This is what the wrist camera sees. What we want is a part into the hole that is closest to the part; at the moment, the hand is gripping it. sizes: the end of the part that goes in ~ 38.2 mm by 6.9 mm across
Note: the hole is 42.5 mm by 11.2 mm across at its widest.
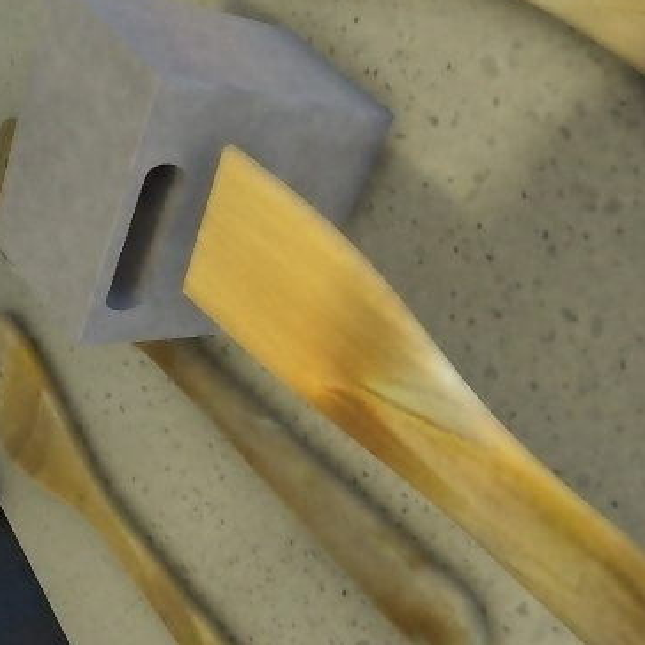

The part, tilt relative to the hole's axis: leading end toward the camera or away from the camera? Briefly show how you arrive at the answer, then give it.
If it were straight, the part would be seen about 48° from end-on
It's seen about 46° from end-on
Its back end leans 48 - 46 = 2° toward the camera, so its leading end points away from the camera
Answer: away
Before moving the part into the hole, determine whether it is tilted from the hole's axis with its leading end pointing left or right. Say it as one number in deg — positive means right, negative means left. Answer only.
-5
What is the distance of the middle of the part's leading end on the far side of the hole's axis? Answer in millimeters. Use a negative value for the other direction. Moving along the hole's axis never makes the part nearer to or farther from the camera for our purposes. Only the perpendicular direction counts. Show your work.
Leading end at (206,220), hole at (145,241)
Gap along the axis ≈ 14.3 mm
Pushed straight in, it lands at (174,186)
Its miss has a component of 22.0 px toward the camera
Scale that way ≈ 3.09 px/mm
Offset = 22.0 / 3.09 = 7.1 mm
Answer: -7.1
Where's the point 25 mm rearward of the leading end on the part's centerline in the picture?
(274,276)
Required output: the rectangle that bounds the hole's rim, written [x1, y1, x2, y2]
[106, 163, 184, 310]
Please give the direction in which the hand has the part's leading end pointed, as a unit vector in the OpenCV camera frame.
[-0.69, -0.58, 0.43]
